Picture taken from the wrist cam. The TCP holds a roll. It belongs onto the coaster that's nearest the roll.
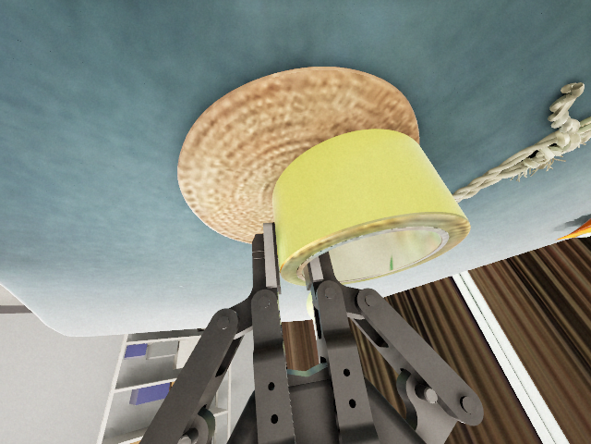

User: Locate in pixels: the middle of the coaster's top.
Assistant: (304, 197)
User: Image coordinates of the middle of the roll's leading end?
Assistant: (344, 193)
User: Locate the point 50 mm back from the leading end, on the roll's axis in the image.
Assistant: (367, 262)
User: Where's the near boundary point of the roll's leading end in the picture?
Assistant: (337, 134)
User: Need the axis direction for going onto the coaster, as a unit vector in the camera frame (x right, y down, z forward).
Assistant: [-0.14, -0.84, 0.52]
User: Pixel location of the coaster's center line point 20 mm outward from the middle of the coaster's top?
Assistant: (309, 221)
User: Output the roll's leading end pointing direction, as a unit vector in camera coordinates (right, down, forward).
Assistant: [-0.14, -0.86, 0.50]
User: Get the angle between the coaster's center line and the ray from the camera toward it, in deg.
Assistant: 53 degrees
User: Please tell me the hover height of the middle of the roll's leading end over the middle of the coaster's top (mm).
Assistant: 2.8 mm
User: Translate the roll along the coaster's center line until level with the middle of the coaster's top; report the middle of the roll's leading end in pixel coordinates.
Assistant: (343, 190)
